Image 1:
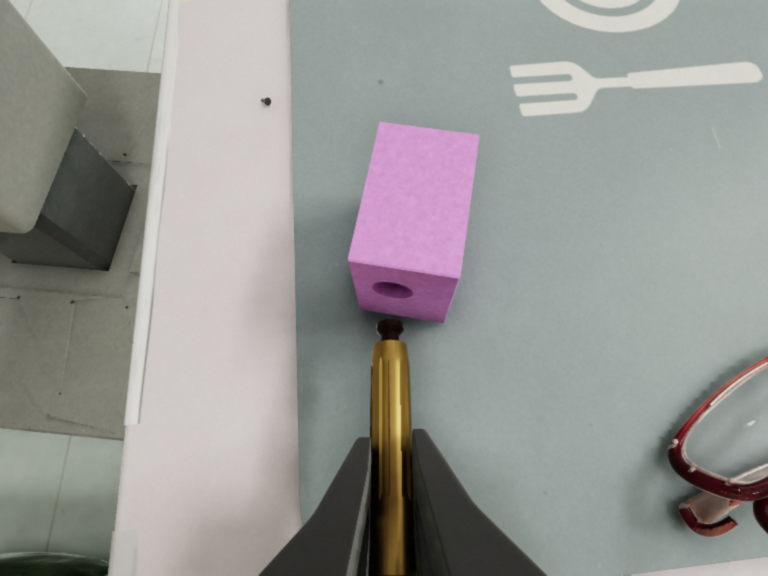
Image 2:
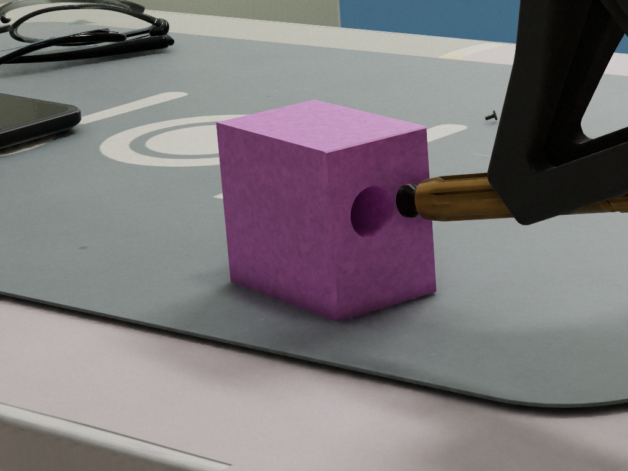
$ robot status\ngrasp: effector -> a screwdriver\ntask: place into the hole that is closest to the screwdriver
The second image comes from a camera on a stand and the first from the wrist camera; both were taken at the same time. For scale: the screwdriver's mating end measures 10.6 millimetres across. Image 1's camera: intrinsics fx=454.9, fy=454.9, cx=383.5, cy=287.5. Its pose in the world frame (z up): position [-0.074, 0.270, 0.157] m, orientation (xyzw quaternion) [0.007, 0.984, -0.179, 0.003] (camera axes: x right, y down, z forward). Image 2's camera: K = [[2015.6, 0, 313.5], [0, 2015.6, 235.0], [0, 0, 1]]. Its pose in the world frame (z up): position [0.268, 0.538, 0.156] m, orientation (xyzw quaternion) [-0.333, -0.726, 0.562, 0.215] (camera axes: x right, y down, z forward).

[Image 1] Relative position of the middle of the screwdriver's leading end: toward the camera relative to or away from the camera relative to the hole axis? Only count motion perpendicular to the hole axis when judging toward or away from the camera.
Toward
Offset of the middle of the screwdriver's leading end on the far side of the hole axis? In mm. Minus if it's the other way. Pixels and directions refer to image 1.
-4.8
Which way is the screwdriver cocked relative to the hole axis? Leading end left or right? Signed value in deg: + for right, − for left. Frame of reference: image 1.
-10
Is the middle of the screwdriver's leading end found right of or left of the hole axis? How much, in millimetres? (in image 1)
Right, 1.1 mm
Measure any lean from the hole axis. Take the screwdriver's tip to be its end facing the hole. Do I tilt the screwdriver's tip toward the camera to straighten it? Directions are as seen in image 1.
Yes.
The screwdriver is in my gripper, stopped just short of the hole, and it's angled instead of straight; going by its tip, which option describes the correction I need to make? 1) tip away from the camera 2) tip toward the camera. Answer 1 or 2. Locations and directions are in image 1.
2
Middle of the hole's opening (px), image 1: (392, 290)
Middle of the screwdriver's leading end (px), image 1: (389, 324)
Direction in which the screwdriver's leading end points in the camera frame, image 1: [0.00, -0.85, 0.52]
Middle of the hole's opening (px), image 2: (372, 212)
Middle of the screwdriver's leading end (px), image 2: (406, 201)
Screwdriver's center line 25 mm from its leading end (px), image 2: (487, 195)
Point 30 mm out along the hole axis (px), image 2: (450, 236)
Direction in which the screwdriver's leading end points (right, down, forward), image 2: [-0.69, 0.04, 0.72]
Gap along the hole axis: 12.2 mm
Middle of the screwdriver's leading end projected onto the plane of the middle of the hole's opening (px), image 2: (375, 192)
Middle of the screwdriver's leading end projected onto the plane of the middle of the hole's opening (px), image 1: (397, 285)
